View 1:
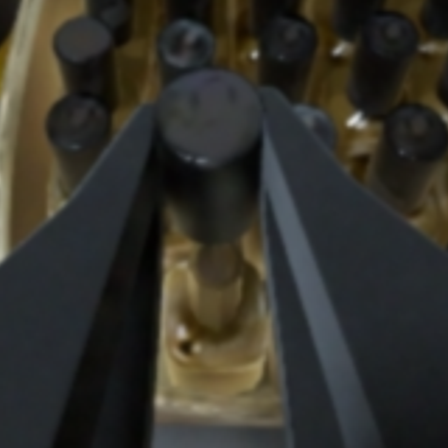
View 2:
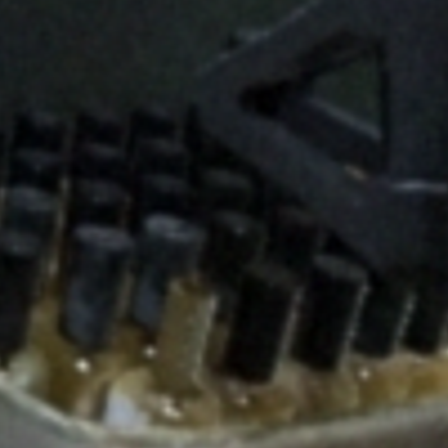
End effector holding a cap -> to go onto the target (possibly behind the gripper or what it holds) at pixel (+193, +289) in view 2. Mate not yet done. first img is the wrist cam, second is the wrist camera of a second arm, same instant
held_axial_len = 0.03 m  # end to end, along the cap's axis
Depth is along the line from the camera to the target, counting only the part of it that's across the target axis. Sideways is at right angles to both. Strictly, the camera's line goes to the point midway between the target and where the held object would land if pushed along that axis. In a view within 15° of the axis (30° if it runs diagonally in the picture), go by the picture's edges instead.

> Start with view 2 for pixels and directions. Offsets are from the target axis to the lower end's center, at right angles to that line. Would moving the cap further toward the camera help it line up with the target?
No
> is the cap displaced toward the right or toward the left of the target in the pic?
toward the right
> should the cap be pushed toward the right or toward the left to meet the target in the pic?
toward the left
